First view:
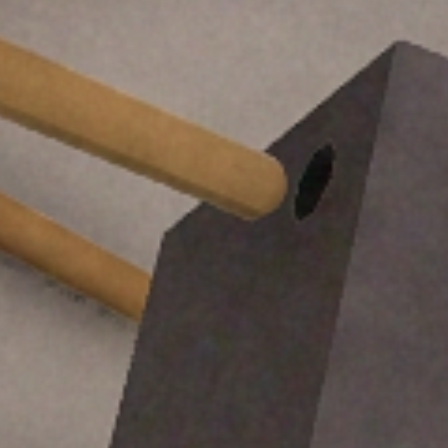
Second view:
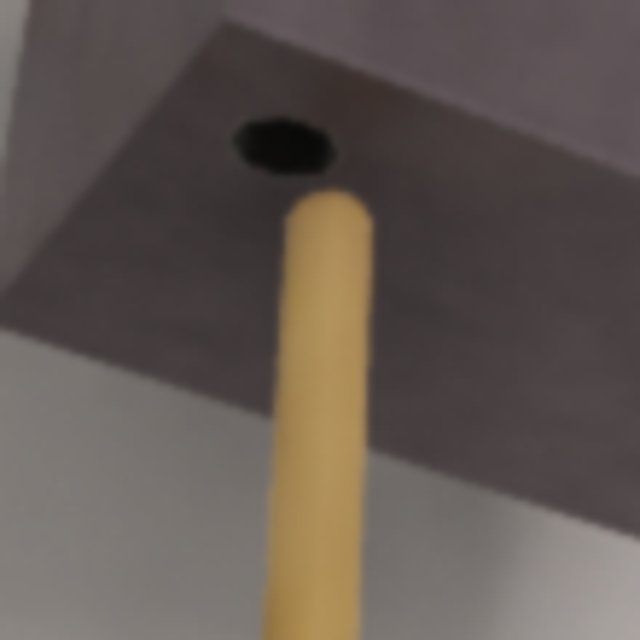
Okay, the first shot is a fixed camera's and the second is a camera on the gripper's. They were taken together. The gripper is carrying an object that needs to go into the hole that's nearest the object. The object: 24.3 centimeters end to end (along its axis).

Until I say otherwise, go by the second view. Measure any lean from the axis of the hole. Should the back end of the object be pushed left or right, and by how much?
Left, 5°
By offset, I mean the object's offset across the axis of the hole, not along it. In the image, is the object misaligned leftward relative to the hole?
No
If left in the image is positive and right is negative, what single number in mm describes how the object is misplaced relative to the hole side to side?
-3 mm
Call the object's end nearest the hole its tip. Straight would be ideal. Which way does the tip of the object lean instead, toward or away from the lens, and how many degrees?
Away from the lens, 6°
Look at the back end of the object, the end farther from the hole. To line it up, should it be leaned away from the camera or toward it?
Away
